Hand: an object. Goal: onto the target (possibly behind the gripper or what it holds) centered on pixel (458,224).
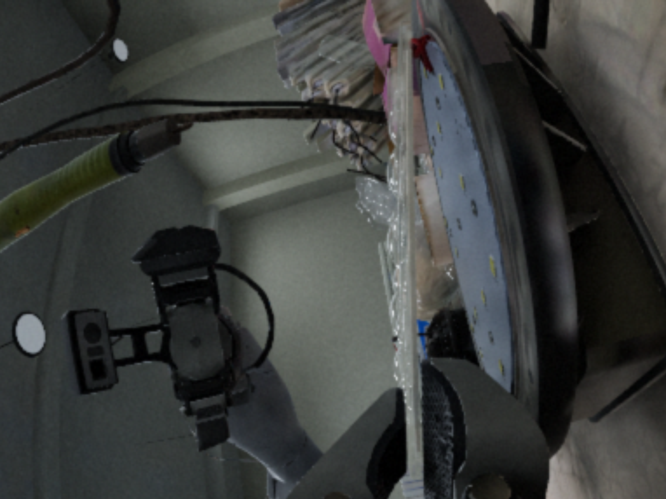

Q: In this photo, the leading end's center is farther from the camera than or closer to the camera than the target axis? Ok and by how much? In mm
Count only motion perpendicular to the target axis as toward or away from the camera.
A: Hard to tell from this view: somewhere between 2.0 mm farther and 31.0 mm farther. A closer look or another angle would help.
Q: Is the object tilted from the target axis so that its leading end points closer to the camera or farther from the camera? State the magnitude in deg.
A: 0°
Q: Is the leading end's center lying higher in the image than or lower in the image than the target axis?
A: lower
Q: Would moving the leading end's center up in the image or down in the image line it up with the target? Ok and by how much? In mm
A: up, 7.2 mm
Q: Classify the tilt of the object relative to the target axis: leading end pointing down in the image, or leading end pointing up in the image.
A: down
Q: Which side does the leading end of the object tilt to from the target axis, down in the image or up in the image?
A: down
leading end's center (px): (415, 250)
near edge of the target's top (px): (488, 212)
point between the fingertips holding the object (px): (414, 392)
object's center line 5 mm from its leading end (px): (404, 250)
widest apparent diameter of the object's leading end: 456 px
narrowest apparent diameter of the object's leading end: 6 px
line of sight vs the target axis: 84°
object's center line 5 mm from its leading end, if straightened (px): (404, 252)
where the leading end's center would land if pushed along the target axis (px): (459, 240)
